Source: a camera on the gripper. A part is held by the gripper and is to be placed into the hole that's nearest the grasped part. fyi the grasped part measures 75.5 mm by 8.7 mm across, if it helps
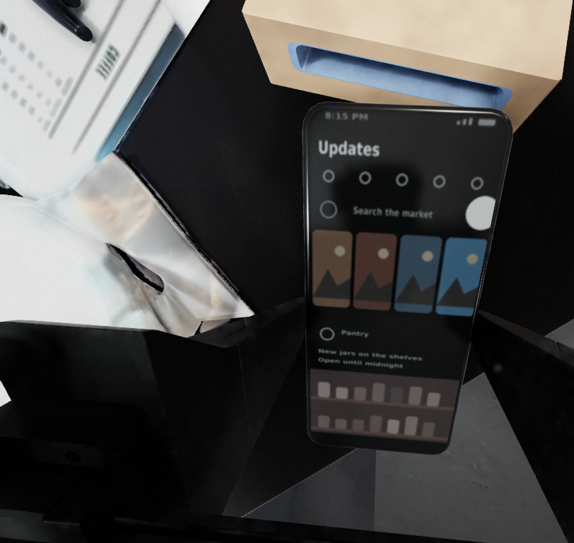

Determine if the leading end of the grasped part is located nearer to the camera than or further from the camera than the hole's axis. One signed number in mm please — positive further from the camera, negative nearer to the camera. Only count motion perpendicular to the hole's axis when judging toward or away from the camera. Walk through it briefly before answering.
Leading end at [407, 107], hole at [397, 79]
Gap along the axis ≈ 11.7 mm
Pushed straight in, it lands at [414, 79]
Its miss has a component of 4.2 px nearer to the camera
Scale that way ≈ 2.63 px/mm
Offset = 4.2 / 2.63 = 1.6 mm
Answer: -1.6
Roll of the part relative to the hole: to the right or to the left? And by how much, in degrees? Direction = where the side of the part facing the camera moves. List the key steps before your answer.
Across its leading end, its midline runs from [315, 103] to [501, 110]
Matched to the hole, that would run from [315, 103] to [502, 110]
So it's rolled about 0°
Answer: 0°
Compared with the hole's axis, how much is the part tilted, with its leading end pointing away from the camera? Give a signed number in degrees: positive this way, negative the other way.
-24
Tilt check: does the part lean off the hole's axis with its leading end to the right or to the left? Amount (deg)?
11° left
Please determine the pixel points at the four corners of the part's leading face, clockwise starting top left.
[312, 98], [508, 106], [496, 114], [318, 107]
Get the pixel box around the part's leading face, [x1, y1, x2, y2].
[312, 98, 508, 114]
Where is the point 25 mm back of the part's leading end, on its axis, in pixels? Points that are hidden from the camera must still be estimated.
[400, 181]
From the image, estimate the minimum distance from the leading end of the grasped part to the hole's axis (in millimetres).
6.3
